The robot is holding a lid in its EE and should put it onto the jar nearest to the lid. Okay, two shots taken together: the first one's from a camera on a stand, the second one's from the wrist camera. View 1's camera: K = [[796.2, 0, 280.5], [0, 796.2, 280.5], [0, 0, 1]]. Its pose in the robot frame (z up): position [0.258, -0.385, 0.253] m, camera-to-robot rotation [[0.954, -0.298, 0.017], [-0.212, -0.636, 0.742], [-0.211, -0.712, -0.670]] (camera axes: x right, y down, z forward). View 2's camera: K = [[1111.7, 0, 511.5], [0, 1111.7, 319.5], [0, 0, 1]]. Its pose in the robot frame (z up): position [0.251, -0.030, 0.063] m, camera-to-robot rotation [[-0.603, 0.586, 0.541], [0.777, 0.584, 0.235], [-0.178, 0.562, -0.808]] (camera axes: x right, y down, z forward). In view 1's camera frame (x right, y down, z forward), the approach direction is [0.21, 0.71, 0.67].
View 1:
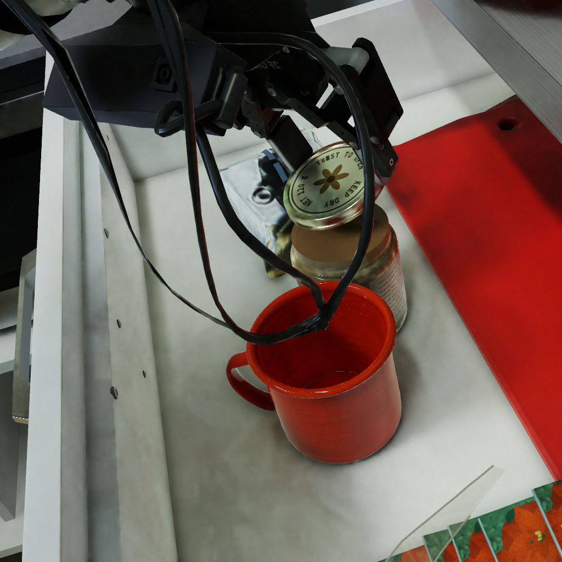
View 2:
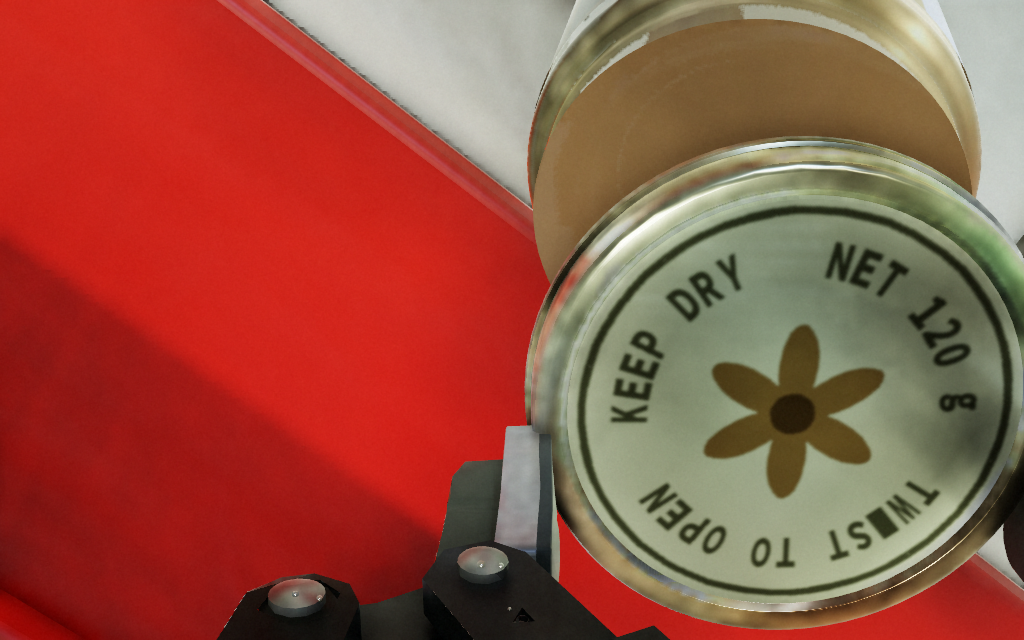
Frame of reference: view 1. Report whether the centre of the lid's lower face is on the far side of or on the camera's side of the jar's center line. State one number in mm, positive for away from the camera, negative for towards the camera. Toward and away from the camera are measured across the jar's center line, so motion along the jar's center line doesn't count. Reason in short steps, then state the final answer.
View 1: leading end at (336, 187), jar at (339, 228)
View 2: leading end at (780, 389), jar at (743, 227)
Let g be the gap along the axis, d the offset away from view 1's camera, and s the offset to the right in view 1
s ≈ 3.6 mm
In view 1 it looks 27.5 mm out along the axis: 0.77 g + 0.64 d = 27.5
In view 2 it looks 5.7 mm across the axis (right is positive): 0.62 d - 0.78 s = 5.7
Solving: g = 24.3 mm, d = 13.7 mm
Final answer: 13.7
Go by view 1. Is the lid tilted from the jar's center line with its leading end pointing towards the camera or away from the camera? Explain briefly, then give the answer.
Leading end at (336, 187)
10 mm back along its center line: (329, 177)
If it were straight, that would be at (333, 175)
The difference has a component of 0.6 px towards the camera
At about 0.89 px/mm, that's 0.6 / 0.89 = 0.7 mm
Its tail end leans asin(0.7 / 10) = 4° that way, so its leading end points away from the camera
Final answer: away
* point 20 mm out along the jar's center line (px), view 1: (334, 205)
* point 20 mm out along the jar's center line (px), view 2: (742, 297)
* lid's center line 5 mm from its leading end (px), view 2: (787, 404)
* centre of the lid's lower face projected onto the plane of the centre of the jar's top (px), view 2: (778, 297)
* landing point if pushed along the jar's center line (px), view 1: (341, 215)
